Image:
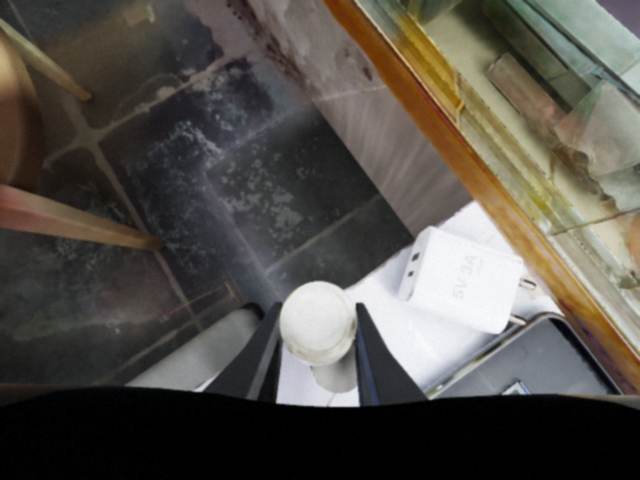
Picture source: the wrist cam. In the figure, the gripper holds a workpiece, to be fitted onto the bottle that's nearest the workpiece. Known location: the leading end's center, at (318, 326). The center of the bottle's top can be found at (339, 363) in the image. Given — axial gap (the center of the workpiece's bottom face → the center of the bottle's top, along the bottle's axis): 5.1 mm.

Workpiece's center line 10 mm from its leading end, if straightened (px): (318, 328)

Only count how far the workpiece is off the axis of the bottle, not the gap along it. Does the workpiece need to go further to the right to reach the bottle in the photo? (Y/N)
Y

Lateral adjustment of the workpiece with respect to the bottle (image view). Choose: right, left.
Right
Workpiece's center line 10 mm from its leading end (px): (318, 321)
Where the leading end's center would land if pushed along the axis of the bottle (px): (319, 325)
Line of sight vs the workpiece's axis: 11 degrees

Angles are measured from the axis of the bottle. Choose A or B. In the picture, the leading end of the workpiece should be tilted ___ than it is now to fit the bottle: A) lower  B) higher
B

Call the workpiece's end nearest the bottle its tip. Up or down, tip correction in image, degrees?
Up 15°
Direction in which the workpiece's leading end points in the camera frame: [0.03, 0.43, 0.90]

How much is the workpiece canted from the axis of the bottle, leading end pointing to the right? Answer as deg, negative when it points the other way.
1

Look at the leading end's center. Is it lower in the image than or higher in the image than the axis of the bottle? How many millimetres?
16 mm higher
